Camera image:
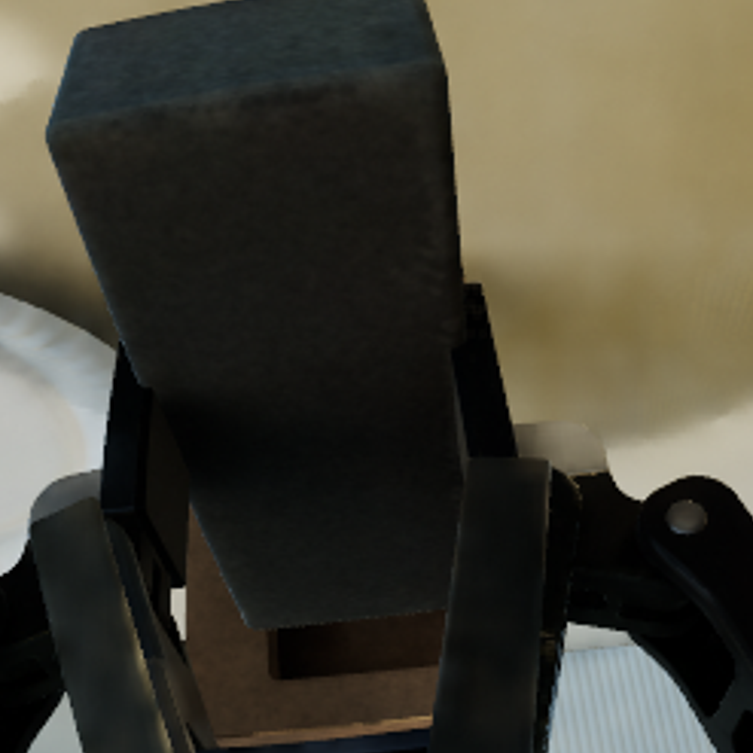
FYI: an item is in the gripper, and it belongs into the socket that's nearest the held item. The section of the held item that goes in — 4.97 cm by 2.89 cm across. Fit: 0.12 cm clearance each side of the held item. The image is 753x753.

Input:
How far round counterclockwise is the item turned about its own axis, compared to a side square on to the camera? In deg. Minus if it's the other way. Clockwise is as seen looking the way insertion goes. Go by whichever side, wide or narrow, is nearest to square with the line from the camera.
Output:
-6

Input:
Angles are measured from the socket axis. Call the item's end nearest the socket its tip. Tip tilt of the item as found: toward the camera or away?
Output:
As found, the tip is tilted 3° toward the camera.

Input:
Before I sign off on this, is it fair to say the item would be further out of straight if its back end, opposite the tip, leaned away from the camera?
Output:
Yes

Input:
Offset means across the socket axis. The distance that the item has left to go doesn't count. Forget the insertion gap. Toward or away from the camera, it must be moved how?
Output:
Away from the camera

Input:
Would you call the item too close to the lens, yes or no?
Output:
Yes
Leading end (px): [357, 566]
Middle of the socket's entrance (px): [371, 613]
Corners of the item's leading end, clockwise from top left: [246, 527], [460, 498], [479, 607], [248, 637]
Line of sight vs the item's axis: 32 deg
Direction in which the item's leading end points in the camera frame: [0.10, 0.62, 0.78]
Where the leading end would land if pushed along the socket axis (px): [370, 623]
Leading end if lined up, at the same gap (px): [359, 556]
